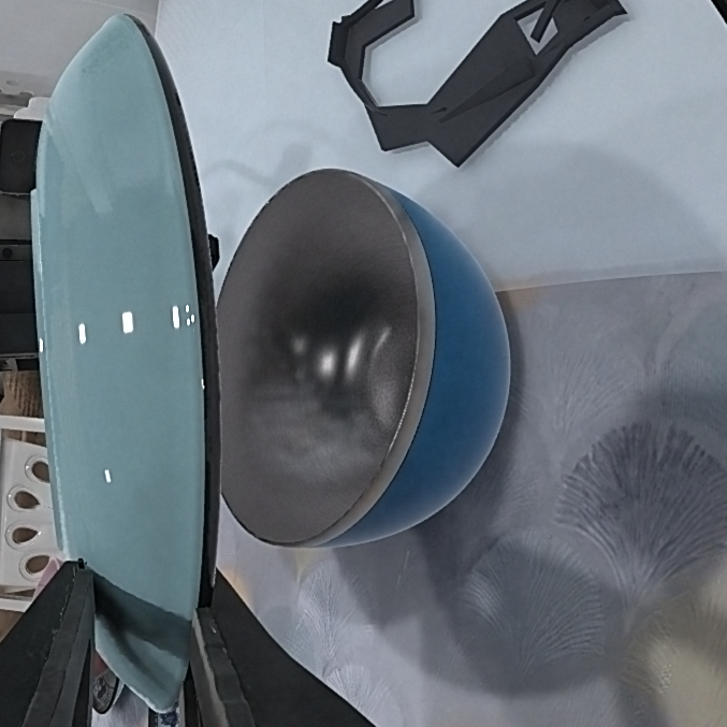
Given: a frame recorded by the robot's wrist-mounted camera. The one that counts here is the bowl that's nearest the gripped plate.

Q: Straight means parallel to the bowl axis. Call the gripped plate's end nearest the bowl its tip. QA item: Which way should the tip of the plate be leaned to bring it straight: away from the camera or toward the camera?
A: The tip should be leaned 6.2° away from the camera.
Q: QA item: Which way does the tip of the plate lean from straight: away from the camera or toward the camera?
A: The tip leans 6.2° toward the camera.
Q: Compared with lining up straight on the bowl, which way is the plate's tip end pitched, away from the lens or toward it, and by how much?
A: Toward the lens, 6.2°
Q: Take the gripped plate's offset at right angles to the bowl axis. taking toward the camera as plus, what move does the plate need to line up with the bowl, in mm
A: -7 mm
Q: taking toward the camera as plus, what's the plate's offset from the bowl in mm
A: +7 mm
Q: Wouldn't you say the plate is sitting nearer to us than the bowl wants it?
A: Yes
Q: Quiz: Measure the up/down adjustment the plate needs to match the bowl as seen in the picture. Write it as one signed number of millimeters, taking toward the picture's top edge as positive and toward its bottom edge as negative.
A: +11 mm
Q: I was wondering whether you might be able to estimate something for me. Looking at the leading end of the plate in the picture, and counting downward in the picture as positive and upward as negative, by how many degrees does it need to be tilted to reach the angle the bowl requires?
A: +11.1°
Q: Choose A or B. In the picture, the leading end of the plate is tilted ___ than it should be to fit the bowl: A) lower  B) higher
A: B
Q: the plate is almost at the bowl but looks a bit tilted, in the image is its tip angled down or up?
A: its tip is angled up.
